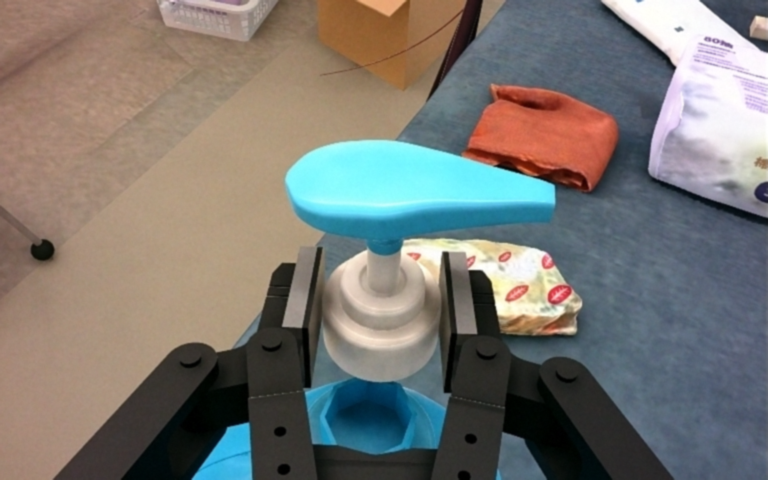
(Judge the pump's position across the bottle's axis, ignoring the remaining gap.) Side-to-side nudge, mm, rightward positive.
-2.3 mm
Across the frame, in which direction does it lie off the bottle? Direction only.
right
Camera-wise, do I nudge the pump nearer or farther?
nearer
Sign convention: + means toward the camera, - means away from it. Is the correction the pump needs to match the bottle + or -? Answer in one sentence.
The correction is +.
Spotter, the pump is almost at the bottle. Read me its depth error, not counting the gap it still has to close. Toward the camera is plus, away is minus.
-20.3 mm
